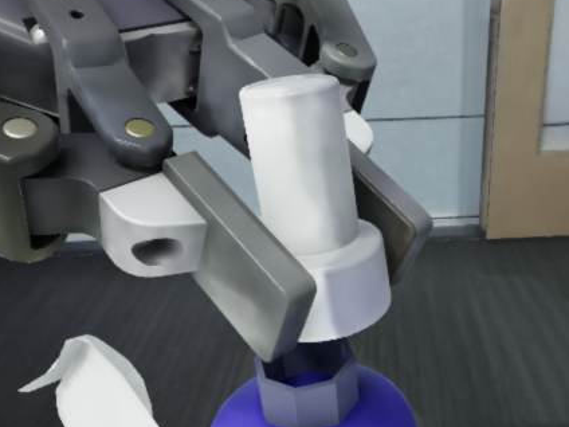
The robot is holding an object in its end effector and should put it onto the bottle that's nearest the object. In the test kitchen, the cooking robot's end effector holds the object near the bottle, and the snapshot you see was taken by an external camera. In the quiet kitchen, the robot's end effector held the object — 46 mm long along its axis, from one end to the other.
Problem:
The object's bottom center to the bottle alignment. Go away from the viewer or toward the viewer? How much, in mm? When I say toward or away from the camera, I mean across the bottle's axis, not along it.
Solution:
1.2 mm away

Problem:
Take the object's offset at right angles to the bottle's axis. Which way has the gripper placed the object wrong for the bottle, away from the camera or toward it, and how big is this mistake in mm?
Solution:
Toward the camera, 1.2 mm.

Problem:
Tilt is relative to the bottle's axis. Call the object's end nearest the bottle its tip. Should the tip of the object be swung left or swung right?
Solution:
It should be swung left.

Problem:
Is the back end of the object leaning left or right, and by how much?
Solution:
Left, 3°

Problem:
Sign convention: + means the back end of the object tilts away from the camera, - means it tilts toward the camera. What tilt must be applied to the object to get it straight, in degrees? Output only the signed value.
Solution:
-4

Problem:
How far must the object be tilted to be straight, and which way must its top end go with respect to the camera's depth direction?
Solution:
4 degrees, top end toward the camera

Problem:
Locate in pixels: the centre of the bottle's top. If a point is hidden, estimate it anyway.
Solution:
(304,357)

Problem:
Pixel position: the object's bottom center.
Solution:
(324,305)

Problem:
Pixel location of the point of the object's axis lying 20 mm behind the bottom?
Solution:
(310,218)

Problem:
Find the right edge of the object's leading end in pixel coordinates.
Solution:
(390,294)

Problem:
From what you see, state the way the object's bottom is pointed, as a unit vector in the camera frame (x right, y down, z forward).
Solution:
[0.10, 0.90, 0.43]

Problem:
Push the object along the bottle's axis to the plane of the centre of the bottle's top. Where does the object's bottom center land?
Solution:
(329,358)

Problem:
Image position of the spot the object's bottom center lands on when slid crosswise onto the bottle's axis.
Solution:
(298,304)
